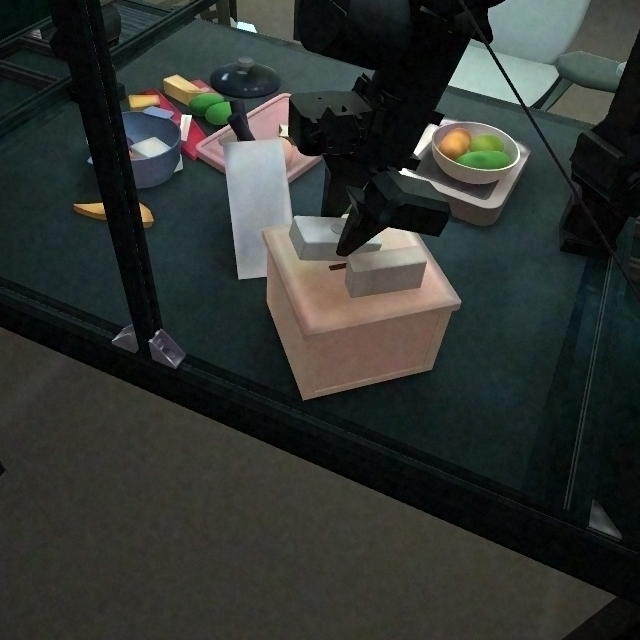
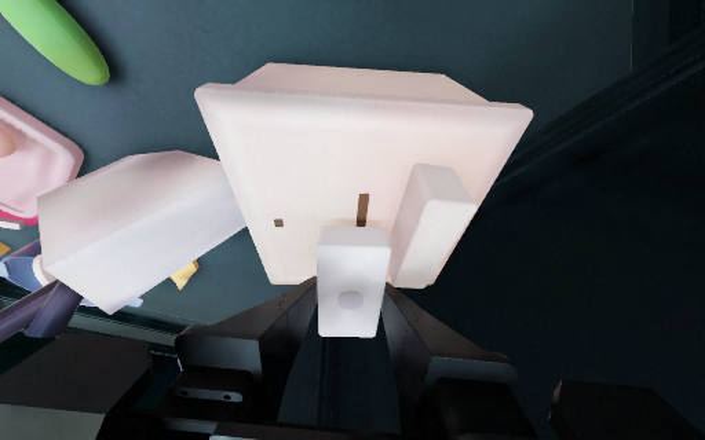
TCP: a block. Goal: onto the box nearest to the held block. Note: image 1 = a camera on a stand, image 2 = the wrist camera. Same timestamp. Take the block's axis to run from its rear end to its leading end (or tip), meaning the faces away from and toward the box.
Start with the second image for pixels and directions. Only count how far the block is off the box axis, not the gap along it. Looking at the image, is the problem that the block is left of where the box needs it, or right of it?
It's left of it.
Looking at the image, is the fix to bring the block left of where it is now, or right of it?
The fix is to bring it right.
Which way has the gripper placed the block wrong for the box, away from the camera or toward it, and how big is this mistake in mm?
Away from the camera, 26 mm.
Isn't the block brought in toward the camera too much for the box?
No
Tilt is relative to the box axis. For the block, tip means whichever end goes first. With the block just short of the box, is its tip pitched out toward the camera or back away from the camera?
Back away from the camera
